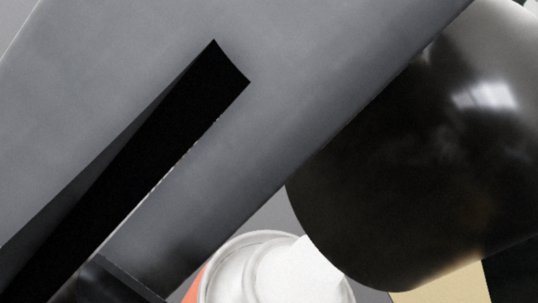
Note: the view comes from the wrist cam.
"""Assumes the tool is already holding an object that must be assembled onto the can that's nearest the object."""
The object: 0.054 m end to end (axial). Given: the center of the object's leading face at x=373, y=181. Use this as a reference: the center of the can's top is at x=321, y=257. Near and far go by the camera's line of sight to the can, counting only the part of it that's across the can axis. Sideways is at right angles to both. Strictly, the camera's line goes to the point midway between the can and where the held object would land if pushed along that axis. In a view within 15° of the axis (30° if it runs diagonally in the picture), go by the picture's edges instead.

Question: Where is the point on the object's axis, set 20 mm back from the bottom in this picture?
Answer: x=430, y=143

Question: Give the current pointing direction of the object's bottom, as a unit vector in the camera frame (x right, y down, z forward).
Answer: [-0.63, 0.53, 0.57]

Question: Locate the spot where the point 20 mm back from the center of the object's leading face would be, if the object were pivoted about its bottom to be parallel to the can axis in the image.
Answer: x=418, y=124

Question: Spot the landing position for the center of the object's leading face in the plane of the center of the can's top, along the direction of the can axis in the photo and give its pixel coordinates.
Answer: x=317, y=253

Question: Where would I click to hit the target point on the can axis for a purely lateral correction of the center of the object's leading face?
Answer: x=377, y=185

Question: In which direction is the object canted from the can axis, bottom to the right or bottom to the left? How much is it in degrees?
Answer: 14° left

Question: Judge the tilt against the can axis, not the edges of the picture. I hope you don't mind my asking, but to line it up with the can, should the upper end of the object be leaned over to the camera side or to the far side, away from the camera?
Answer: Far side

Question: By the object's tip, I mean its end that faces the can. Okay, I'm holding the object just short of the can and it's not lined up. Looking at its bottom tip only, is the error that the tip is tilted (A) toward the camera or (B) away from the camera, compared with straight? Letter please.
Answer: B

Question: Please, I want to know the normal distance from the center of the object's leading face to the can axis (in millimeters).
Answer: 2
